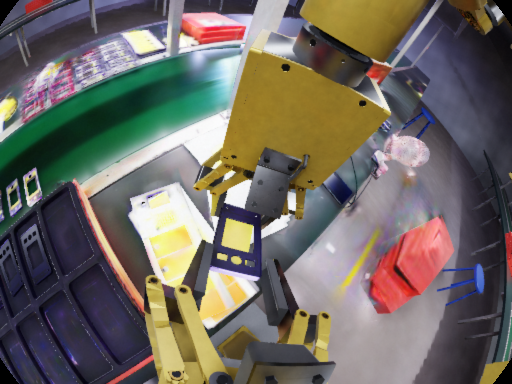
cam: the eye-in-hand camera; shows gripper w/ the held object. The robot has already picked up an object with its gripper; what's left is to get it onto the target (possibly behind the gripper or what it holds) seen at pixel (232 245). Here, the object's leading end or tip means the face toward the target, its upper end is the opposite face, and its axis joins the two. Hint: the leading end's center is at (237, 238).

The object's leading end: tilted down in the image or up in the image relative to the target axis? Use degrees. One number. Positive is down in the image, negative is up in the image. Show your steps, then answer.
Leading end at (237, 238)
10 mm back along its center line: (240, 232)
If it were straight, that would be at (239, 236)
The difference has a component of 4.2 px up in the image
At about 0.89 px/mm, that's 4.2 / 0.89 = 4.7 mm
Its upper end leans asin(4.7 / 10) = 28° that way, so its leading end points down in the image
Answer: 28

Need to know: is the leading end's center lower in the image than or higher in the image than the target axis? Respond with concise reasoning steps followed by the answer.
Leading end at (237, 238), target at (232, 245)
Gap along the axis ≈ 42.3 mm
Pushed straight on, it lands at (231, 246)
Its miss has a component of 1.9 px down in the image
Scale that way ≈ 0.74 px/mm
Offset = 1.9 / 0.74 = 2.6 mm
Answer: Lower

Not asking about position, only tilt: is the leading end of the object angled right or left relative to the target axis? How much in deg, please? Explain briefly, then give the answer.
Leading end at (237, 238)
10 mm back along its center line: (240, 232)
If it were straight, that would be at (239, 236)
The difference has a component of 1.0 px right
At about 0.91 px/mm, that's 1.0 / 0.91 = 1.1 mm
Its upper end leans asin(1.1 / 10) = 6° that way, so its leading end points left
Answer: Left, 6 degrees

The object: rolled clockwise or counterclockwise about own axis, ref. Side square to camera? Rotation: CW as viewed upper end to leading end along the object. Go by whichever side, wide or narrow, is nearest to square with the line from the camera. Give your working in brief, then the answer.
Across its leading end, its midline runs from (214, 232) to (259, 244)
Square to the camera, that would run from (216, 229) to (259, 247)
So it's rolled about 11° counterclockwise
Answer: Counterclockwise
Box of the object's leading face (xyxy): [206, 205, 259, 282]
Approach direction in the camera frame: [-0.27, 0.45, 0.85]
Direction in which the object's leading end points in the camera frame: [-0.34, 0.80, 0.50]
